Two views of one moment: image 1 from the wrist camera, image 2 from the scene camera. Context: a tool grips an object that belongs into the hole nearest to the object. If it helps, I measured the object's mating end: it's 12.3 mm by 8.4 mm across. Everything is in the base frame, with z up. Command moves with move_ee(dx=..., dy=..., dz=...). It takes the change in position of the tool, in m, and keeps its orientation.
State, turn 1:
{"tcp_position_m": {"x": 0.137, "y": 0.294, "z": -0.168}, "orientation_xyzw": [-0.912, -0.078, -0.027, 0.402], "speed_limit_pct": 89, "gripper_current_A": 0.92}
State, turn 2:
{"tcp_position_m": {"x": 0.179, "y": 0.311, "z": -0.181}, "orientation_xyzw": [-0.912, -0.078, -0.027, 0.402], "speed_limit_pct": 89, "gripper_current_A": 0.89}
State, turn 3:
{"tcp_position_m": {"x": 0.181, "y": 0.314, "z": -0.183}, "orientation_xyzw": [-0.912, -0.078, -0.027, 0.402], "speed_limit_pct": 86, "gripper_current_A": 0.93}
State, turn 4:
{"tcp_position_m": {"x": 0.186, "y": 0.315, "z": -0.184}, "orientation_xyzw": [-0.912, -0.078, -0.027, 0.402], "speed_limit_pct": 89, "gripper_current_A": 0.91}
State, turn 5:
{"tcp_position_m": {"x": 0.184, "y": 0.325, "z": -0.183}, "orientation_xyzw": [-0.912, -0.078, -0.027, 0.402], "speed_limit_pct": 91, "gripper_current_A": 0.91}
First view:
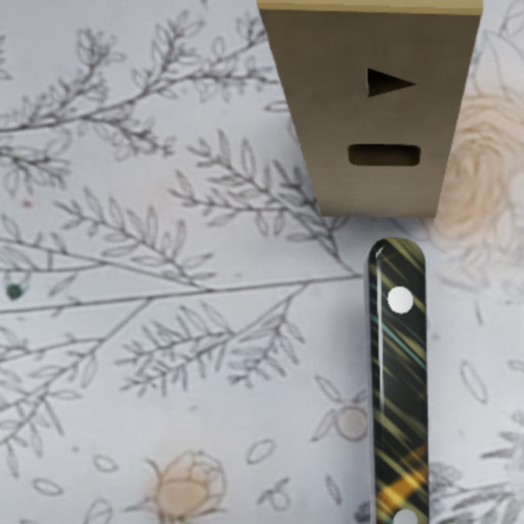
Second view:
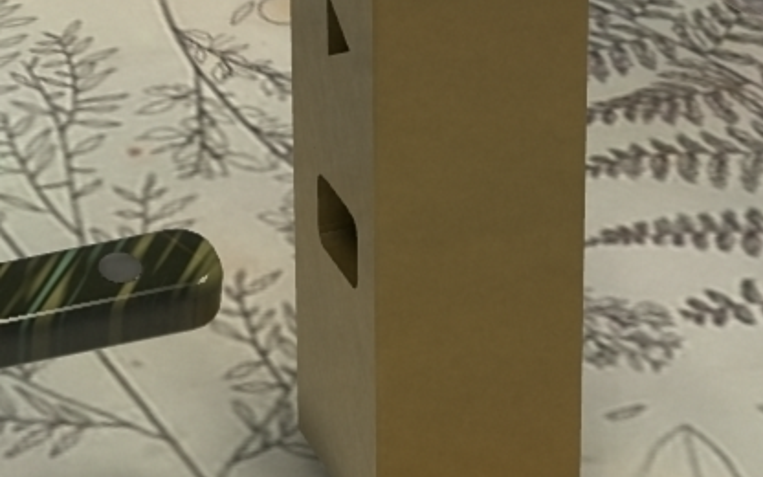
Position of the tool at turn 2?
{"x": 0.179, "y": 0.311, "z": -0.181}
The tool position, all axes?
{"x": 0.184, "y": 0.325, "z": -0.183}
